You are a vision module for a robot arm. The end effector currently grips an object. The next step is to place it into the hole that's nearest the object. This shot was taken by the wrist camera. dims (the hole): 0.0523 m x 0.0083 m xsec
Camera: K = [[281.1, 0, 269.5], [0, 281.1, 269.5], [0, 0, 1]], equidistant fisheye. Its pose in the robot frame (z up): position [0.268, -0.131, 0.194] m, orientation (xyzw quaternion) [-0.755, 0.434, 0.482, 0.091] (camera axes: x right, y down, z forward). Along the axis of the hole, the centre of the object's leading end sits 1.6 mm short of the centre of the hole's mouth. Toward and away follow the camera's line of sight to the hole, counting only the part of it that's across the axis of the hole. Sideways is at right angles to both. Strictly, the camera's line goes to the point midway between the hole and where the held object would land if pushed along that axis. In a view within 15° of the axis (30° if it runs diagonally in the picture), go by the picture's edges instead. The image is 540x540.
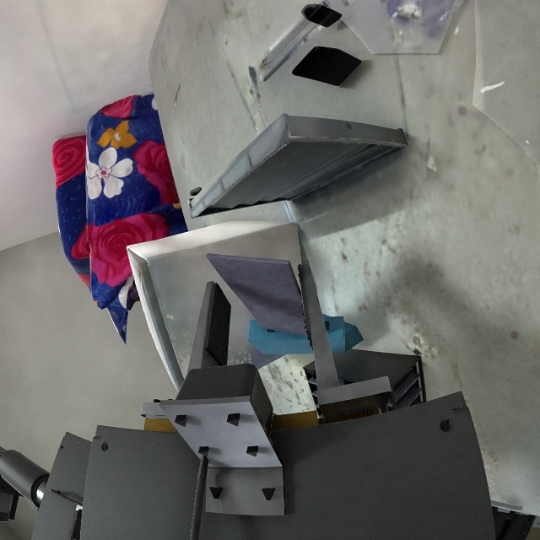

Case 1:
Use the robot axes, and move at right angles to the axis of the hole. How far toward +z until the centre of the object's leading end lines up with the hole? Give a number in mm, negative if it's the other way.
-6.9

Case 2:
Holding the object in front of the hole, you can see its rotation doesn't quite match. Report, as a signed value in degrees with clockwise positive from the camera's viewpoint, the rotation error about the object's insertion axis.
+11 degrees

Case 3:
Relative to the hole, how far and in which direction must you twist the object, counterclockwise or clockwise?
Twist it 11° counterclockwise.

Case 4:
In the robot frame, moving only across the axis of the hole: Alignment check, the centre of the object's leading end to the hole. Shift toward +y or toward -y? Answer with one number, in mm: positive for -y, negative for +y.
1.3

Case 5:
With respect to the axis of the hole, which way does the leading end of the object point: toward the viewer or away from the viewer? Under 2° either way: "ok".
ok

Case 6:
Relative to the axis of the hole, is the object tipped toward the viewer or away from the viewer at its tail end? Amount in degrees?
away, 1°

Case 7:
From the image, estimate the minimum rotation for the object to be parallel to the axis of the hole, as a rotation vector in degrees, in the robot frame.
[0, 0, -1]

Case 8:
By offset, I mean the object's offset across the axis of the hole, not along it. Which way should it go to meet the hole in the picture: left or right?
Right

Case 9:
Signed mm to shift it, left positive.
-8.1 mm

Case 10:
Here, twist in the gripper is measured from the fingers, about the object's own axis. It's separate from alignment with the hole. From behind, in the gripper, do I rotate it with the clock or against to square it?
against

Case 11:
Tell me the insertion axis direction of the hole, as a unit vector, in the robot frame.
[-0.87, 0.00, -0.49]

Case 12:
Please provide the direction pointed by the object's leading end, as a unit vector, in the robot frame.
[-0.87, -0.01, -0.49]

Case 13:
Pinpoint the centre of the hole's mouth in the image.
[297, 326]

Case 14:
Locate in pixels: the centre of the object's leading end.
[288, 331]

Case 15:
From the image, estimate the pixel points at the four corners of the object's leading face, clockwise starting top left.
[263, 325], [316, 334], [316, 337], [262, 328]

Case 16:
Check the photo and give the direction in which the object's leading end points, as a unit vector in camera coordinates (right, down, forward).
[0.26, 0.52, 0.81]

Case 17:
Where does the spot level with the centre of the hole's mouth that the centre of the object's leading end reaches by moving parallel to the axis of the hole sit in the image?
[289, 331]
